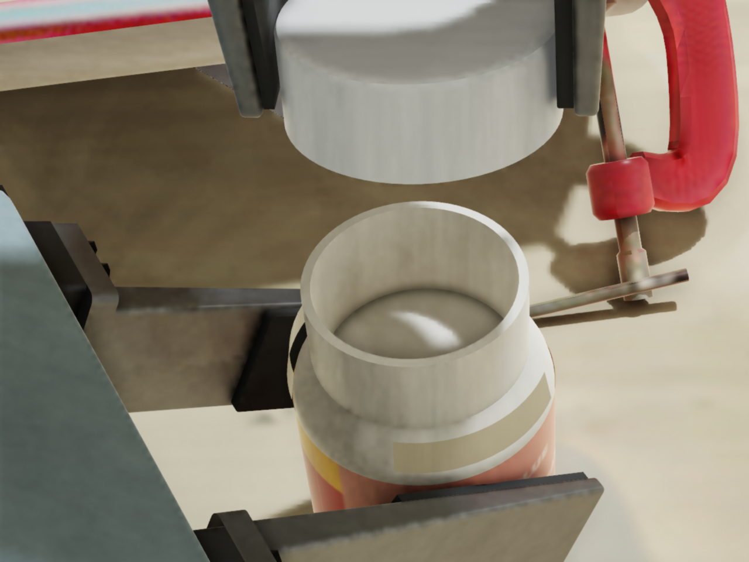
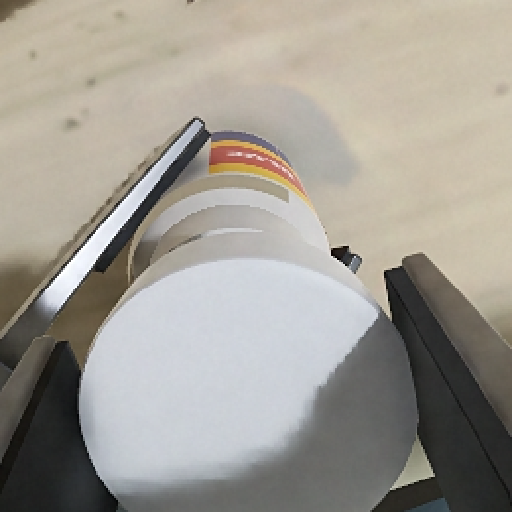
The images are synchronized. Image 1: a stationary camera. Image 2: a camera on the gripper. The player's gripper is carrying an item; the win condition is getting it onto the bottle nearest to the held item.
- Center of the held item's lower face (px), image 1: (423, 108)
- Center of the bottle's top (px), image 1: (413, 279)
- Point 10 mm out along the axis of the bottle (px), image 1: (410, 244)
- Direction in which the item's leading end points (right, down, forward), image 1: [0.07, 0.81, 0.59]
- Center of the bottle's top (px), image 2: (235, 320)
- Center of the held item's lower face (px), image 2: (248, 375)
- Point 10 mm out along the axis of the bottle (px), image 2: (236, 340)
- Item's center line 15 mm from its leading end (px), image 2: (248, 412)
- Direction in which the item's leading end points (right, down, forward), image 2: [-0.06, -0.07, 1.00]
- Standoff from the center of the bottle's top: 38.0 mm
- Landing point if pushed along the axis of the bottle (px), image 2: (241, 287)
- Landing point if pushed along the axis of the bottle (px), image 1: (435, 251)
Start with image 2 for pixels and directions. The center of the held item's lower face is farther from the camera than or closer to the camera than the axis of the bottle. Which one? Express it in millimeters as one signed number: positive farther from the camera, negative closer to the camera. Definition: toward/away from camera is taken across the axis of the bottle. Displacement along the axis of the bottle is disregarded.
-8.7
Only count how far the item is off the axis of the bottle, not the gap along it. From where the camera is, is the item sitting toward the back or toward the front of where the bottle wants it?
front
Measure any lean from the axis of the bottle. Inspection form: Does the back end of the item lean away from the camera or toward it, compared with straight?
The back end leans 10° toward the camera.
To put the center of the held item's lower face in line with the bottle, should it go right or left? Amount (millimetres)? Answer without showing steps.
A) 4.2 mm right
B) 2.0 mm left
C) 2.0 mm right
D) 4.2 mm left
B
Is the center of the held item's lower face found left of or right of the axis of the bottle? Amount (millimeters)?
Right, 2.0 mm
